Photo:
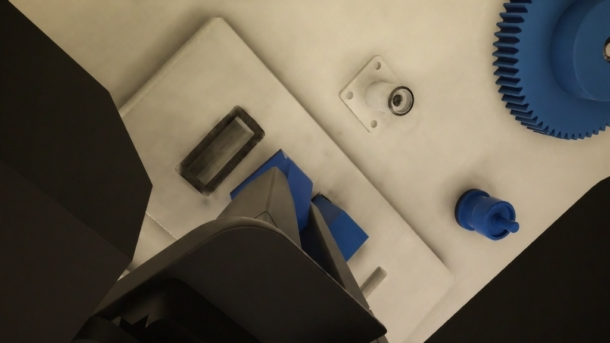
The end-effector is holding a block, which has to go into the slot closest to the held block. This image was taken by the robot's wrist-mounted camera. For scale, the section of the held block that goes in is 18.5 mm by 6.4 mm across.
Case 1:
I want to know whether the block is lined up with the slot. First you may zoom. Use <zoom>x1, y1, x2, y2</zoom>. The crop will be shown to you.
<zoom>130, 80, 340, 290</zoom>
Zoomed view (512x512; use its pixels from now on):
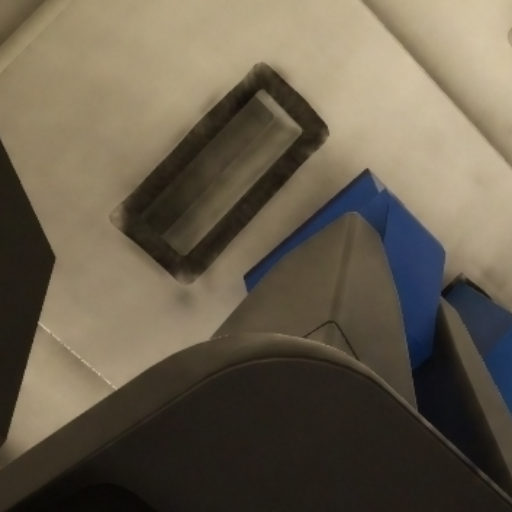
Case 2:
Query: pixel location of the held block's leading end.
(323, 240)
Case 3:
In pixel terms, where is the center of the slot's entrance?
(224, 173)
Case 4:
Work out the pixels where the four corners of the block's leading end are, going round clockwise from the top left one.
(242, 276), (367, 167), (404, 204), (281, 311)
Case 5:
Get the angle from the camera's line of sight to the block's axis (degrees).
27.5 degrees
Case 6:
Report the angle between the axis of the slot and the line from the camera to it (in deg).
20.4 degrees
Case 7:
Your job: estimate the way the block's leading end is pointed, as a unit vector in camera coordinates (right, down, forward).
[-0.21, -0.43, 0.88]
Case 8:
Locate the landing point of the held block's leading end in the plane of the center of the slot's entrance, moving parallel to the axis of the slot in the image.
(311, 231)
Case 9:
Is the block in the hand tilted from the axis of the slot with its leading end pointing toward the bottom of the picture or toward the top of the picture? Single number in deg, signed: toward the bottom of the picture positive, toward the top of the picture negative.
-11.5
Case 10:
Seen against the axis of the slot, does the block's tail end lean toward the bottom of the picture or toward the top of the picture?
down
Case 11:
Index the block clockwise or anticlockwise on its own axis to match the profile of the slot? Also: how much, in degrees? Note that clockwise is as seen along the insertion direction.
clockwise, 0.8 degrees
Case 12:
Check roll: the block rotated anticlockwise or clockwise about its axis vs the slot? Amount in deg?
anticlockwise, 0.8 degrees
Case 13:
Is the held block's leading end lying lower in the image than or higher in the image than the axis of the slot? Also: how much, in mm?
lower, 7.6 mm
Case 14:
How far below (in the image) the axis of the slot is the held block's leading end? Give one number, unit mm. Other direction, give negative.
7.6
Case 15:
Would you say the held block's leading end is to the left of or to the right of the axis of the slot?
right
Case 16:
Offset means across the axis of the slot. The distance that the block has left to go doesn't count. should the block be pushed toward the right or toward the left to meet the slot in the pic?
toward the left
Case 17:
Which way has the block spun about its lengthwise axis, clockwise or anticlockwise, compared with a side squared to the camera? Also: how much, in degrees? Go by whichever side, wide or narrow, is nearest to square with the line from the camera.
anticlockwise, 23.7 degrees
